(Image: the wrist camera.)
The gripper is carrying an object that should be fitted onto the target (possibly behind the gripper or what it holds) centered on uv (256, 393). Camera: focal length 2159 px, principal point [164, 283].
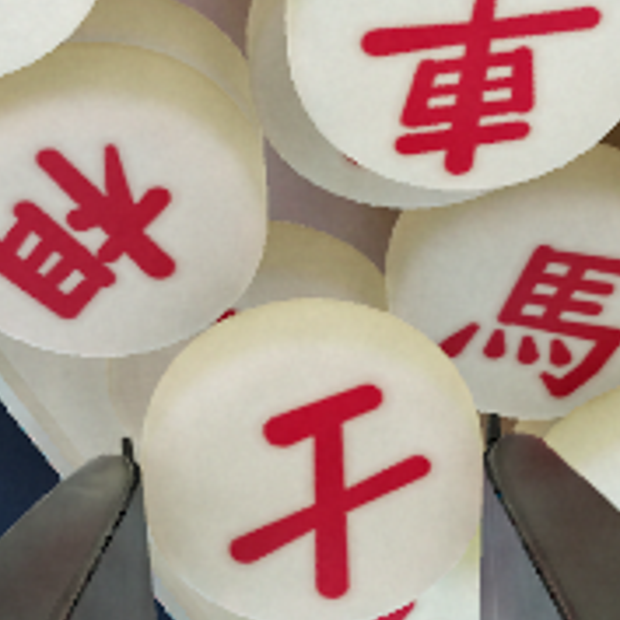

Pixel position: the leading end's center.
[310, 434]
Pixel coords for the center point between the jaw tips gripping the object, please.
[311, 511]
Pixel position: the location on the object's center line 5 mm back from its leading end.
[311, 469]
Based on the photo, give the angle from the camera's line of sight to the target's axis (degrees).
44 degrees
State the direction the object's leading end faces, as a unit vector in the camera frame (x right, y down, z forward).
[0.03, -0.48, 0.88]
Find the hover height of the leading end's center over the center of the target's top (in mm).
15 mm
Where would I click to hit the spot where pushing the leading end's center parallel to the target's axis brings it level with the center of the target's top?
[303, 311]
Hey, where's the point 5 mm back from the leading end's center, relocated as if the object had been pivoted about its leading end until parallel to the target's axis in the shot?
[312, 480]
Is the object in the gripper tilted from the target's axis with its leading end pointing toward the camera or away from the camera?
away
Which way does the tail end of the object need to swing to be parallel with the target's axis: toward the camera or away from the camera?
away
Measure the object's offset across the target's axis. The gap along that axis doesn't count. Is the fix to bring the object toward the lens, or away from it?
Away from the lens, 9 mm.
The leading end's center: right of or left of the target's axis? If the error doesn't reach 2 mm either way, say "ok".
right
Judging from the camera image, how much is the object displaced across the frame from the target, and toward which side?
4 mm toward the right
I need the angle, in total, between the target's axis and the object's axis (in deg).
12 degrees
